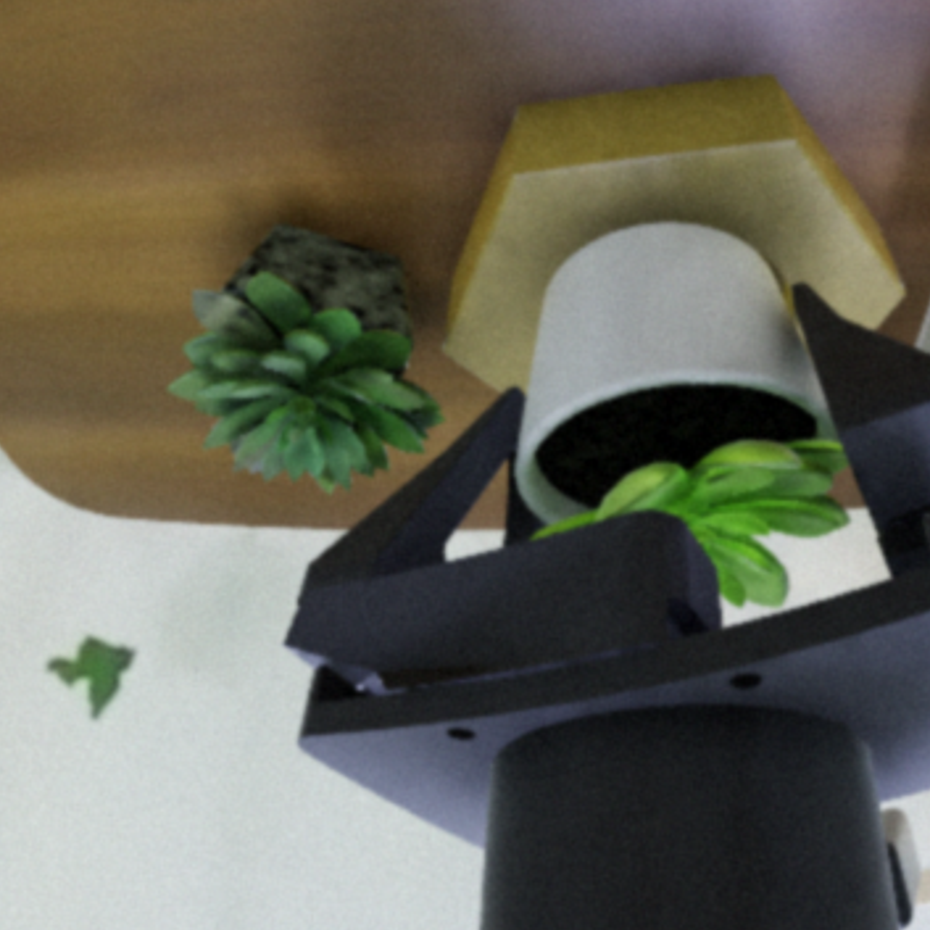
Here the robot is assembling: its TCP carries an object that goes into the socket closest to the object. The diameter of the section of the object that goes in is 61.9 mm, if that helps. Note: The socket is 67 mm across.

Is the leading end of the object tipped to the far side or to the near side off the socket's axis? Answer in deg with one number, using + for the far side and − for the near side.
0
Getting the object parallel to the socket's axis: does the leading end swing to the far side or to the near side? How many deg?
0°
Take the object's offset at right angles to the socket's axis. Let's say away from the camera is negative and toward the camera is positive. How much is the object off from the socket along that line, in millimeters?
+19.2 mm
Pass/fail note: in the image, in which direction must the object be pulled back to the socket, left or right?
Right
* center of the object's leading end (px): [660, 308]
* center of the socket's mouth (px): [675, 325]
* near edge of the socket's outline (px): [664, 236]
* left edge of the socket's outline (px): [556, 340]
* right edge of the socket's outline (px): [793, 310]
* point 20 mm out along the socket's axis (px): [682, 381]
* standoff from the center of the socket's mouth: 10.7 mm
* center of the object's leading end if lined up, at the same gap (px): [679, 354]
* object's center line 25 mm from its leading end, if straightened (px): [669, 385]
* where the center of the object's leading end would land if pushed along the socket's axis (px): [657, 278]
